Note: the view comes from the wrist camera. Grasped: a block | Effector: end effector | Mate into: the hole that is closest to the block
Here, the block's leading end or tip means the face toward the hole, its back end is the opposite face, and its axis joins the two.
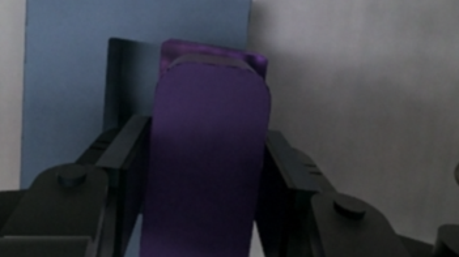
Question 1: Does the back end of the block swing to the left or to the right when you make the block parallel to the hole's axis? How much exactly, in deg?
Left, 1 deg
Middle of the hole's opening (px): (146, 131)
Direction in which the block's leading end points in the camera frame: [0.04, -0.12, 0.99]
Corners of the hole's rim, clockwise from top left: (108, 36), (200, 47), (181, 220), (96, 209)
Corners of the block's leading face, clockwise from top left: (167, 38), (260, 48), (235, 224), (150, 213)

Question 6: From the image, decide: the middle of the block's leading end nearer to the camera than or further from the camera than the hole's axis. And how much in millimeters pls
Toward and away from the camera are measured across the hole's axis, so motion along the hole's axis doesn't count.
Nearer, 6.0 mm
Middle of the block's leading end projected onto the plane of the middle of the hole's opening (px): (202, 132)
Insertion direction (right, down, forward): [0.05, -0.13, 0.99]
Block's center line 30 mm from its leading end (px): (202, 174)
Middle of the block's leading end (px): (202, 134)
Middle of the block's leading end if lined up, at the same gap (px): (145, 133)
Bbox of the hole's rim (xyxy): [96, 36, 200, 220]
